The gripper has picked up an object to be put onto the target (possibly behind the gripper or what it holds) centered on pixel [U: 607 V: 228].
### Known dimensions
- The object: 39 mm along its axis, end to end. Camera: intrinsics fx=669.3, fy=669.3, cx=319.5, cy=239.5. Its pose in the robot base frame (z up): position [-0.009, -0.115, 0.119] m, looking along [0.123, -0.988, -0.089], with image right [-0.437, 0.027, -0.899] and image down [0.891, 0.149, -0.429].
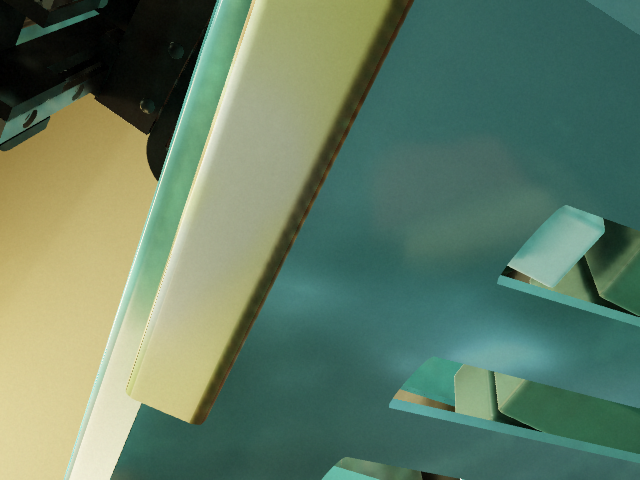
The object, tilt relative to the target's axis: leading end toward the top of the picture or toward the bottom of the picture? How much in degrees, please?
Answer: 1° down

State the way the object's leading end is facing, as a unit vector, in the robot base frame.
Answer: [0.02, 0.05, -1.00]

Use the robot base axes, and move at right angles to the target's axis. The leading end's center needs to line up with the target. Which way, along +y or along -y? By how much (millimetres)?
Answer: 3.1 mm +y

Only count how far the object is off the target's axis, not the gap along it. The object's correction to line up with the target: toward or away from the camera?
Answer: Toward

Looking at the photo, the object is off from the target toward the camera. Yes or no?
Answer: No

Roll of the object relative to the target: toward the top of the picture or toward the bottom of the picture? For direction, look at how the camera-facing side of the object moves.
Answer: Down

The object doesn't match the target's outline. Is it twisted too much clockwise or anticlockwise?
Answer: clockwise

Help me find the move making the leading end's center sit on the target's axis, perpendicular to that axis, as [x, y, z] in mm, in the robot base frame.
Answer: [-1.8, 3.1, 0.0]

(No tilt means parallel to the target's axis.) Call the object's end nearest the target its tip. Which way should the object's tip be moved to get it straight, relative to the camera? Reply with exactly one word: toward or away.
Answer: away

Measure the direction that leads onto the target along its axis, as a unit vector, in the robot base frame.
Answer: [0.00, 0.00, -1.00]

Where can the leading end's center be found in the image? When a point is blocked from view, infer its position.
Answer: (575, 221)

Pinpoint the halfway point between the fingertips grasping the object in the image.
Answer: (484, 192)

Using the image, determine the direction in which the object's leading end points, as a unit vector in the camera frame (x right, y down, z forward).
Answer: [0.89, 0.45, 0.04]

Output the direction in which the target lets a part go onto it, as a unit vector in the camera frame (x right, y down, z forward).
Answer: [0.90, 0.43, 0.09]

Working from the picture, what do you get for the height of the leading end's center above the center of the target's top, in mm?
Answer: 6.7

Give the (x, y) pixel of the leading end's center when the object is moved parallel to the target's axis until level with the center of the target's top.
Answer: (598, 232)

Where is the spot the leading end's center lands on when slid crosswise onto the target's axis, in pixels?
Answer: (583, 216)

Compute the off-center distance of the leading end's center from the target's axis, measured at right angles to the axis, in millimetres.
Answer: 3.6
